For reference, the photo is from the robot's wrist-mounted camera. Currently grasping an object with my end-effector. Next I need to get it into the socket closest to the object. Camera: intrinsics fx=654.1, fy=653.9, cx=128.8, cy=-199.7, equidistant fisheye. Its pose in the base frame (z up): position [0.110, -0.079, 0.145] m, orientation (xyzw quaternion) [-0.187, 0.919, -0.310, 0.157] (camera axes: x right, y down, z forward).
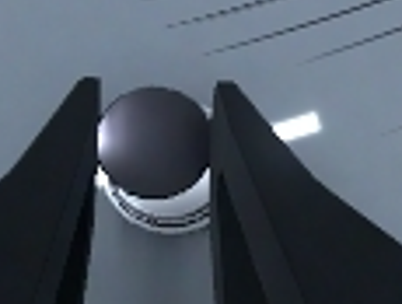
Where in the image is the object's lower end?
(154, 144)
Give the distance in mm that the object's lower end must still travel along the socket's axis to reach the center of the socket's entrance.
Hard to tell when looking along the axis: about 16 to 31 mm. A side view would help.
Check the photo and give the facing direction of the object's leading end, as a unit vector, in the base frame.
[0.16, 0.08, -0.98]
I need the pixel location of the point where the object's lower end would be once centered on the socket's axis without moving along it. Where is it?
(152, 145)
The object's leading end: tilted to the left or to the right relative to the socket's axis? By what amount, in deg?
Hard to tell from this view: somewhere between 44 degrees left and 3 degrees right. A closer look or another angle would help.
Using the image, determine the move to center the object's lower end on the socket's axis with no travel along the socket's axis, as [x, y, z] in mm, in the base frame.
[0.2, 0.2, 0.0]
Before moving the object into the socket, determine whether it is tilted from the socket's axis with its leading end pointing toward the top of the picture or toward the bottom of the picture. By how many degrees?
Can't tell exactly from this view: somewhere between 8 degrees up and 40 degrees down. I'd look again from closer, or from another side.
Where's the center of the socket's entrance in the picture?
(168, 161)
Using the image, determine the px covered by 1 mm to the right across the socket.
5.0
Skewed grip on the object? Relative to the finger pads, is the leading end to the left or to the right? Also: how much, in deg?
Hard to tell from this view: probably between 15 degrees left and 29 degrees right. I'd look again from closer, or from another side.
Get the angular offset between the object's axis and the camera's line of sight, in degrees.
10
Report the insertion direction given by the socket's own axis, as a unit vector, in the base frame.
[0.00, 0.00, -1.00]
